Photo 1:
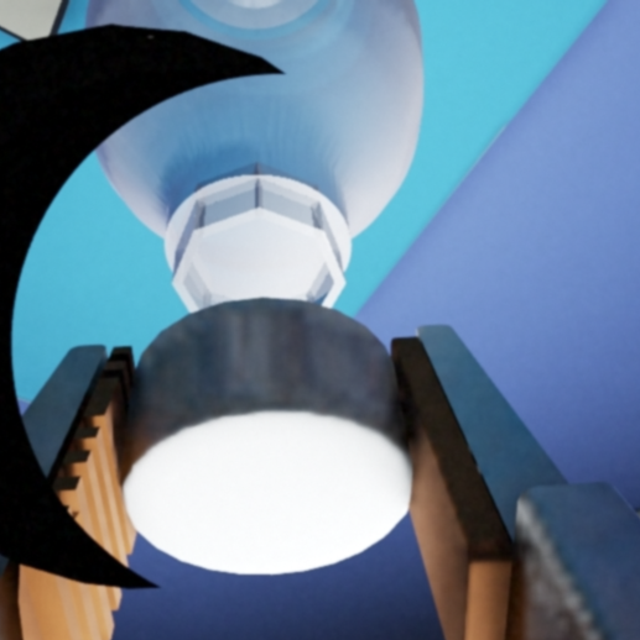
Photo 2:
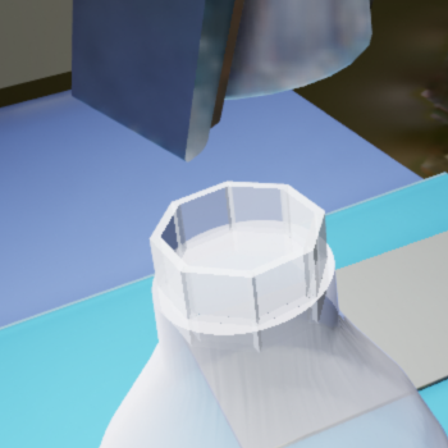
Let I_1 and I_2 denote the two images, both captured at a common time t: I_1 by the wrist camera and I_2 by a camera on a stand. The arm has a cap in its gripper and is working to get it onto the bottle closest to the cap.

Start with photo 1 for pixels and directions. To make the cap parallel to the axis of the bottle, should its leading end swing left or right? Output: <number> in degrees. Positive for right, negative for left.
0
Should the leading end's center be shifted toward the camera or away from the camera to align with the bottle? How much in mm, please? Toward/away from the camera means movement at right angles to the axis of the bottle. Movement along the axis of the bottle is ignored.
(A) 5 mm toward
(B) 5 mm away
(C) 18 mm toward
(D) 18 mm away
B
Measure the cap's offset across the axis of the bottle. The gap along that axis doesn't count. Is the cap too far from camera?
No
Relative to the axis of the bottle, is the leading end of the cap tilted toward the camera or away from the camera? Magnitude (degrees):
toward, 3°
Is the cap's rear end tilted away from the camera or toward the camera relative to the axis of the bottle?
away
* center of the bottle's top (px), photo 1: [260, 283]
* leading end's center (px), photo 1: [266, 389]
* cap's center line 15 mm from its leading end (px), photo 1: [269, 498]
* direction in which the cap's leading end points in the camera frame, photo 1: [-0.08, -0.75, 0.65]
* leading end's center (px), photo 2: [248, 54]
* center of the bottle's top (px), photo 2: [237, 224]
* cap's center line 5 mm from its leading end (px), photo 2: [243, 14]
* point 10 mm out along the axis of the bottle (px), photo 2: [230, 161]
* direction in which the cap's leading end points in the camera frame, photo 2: [0.14, 0.90, 0.40]
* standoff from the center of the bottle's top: 26 mm
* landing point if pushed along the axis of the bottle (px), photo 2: [267, 235]
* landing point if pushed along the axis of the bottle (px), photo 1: [262, 253]
